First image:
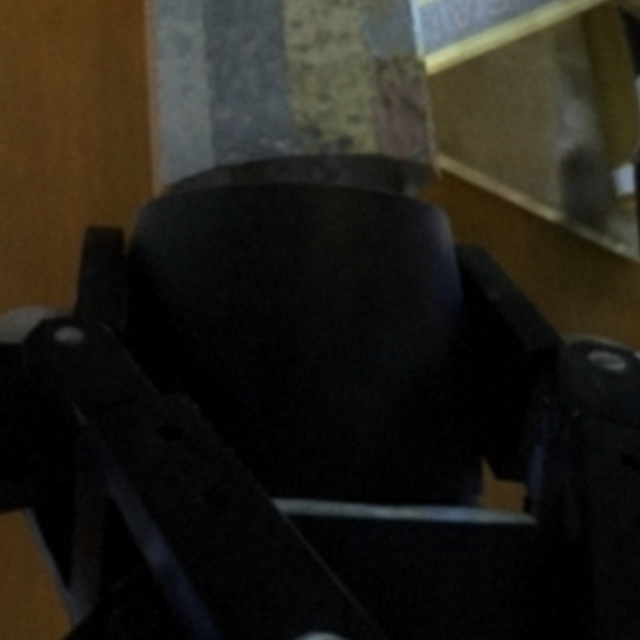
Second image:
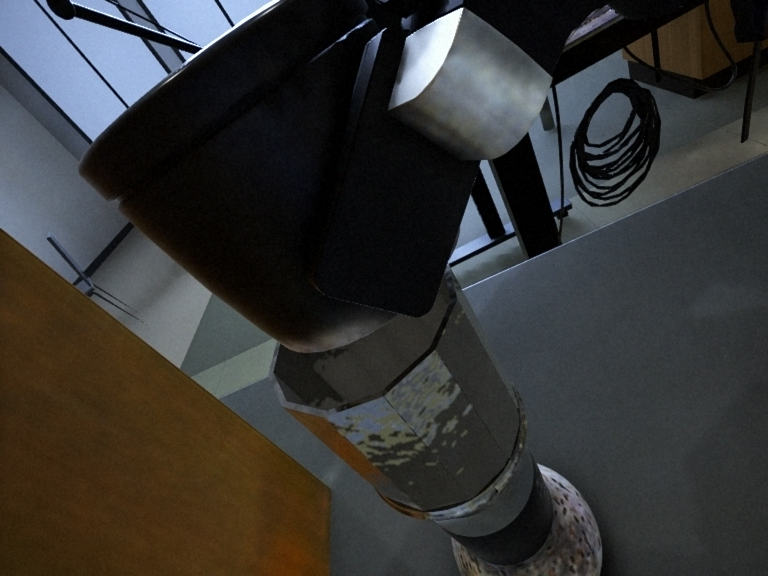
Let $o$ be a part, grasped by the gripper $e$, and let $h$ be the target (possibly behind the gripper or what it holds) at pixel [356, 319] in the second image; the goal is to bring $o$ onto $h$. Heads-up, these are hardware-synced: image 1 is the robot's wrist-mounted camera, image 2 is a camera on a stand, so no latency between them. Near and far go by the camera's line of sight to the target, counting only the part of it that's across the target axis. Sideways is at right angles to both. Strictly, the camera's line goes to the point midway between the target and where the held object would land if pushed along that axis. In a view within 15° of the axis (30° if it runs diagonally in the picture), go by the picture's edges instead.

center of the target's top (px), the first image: [294, 193]
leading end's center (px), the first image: [285, 217]
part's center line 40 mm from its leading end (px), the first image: [286, 467]
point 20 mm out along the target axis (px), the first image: [306, 306]
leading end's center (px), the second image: [364, 270]
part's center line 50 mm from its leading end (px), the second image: [213, 72]
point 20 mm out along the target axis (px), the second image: [309, 257]
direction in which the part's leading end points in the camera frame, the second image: [0.53, 0.70, 0.49]
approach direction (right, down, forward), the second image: [0.46, 0.69, 0.56]
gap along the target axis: 6.2 mm
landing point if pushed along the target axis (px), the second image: [376, 288]
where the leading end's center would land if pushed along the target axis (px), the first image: [282, 181]
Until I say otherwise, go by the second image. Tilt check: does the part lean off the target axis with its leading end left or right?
right
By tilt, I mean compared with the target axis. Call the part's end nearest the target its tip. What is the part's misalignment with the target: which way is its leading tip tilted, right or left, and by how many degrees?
Right, 2 degrees
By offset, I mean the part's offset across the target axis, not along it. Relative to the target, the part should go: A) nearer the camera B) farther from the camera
A
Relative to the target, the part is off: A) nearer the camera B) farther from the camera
B
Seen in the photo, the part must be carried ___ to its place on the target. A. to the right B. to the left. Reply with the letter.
B
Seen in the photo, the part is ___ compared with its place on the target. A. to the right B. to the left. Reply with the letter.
A
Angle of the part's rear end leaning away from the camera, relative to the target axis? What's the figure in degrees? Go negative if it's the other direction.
5
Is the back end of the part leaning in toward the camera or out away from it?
away
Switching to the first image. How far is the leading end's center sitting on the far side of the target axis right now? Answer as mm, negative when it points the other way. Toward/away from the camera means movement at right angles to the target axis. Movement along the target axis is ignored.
-9.9
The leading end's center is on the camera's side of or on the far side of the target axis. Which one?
camera's side
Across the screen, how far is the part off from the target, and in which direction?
1.9 mm to the left
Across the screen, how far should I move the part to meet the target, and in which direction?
1.9 mm to the right
